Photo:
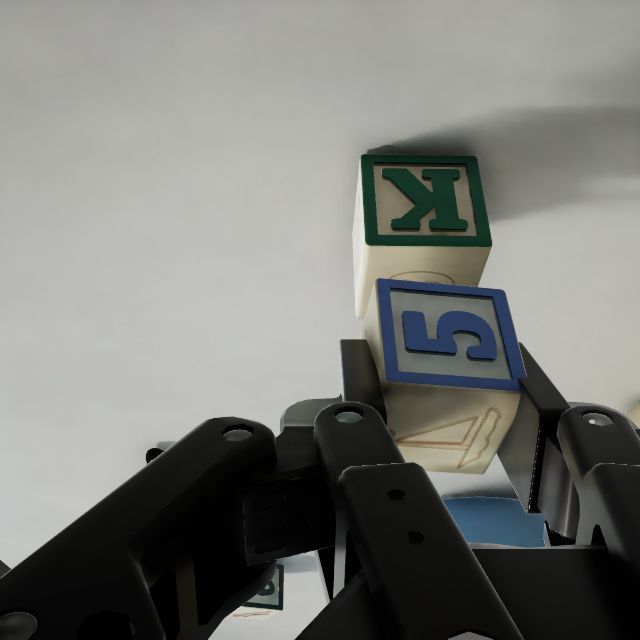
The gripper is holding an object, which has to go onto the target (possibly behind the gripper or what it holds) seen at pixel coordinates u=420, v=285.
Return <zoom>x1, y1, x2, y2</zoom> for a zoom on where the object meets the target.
<zoom>240, 230, 530, 520</zoom>
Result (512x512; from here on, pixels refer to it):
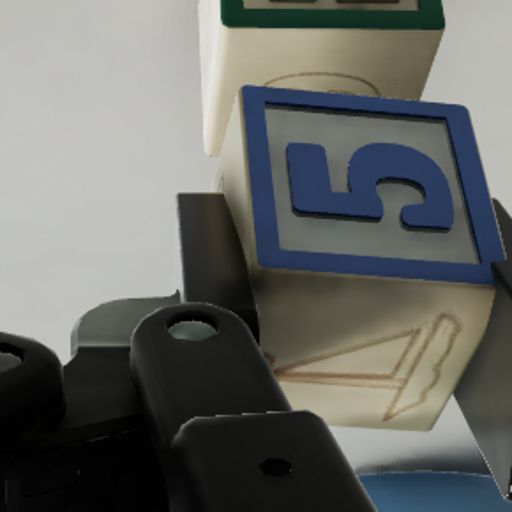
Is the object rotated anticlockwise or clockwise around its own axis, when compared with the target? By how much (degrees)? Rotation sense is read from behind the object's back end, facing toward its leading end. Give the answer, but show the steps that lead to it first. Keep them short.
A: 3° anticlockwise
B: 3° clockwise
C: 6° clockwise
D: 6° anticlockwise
Across its leading end, its midline runs from [215, 165] to [432, 183]
Matched to the target, that would run from [213, 173] to [435, 175]
So it's rolled about 6° clockwise
So: C
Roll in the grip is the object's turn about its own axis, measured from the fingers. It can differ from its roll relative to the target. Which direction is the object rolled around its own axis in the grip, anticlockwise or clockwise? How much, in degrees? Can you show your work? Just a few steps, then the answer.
Across its leading end, its midline runs from [215, 165] to [432, 183]
Square in the fingers, that would run from [213, 173] to [435, 175]
So it's rolled about 6° clockwise
So: 6° clockwise
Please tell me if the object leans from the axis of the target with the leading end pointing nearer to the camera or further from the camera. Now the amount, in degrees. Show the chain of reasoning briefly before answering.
Leading end at [325, 174]
20 mm back along its center line: [342, 295]
If it were straight, that would be at [339, 309]
The difference has a component of 11.4 px nearer to the camera
At about 3.69 px/mm, that's 11.4 / 3.69 = 3.1 mm
Its back end leans asin(3.1 / 20) = 9° that way, so its leading end points further from the camera
So: 9° further
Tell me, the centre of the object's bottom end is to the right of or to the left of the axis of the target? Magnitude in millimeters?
0.1 mm left
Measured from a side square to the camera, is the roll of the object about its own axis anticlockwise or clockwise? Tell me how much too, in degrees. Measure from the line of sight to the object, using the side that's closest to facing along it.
19° clockwise
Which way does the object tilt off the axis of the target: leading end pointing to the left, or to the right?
left
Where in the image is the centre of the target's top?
[318, 98]
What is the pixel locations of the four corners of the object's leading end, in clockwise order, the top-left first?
[237, 81], [469, 102], [400, 254], [195, 238]
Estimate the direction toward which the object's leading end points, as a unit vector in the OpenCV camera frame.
[-0.01, -0.74, 0.68]
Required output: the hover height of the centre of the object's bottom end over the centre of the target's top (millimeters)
12.8
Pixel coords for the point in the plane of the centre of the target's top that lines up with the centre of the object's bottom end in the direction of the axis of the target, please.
[317, 97]
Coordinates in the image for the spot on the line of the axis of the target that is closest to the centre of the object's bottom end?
[326, 175]
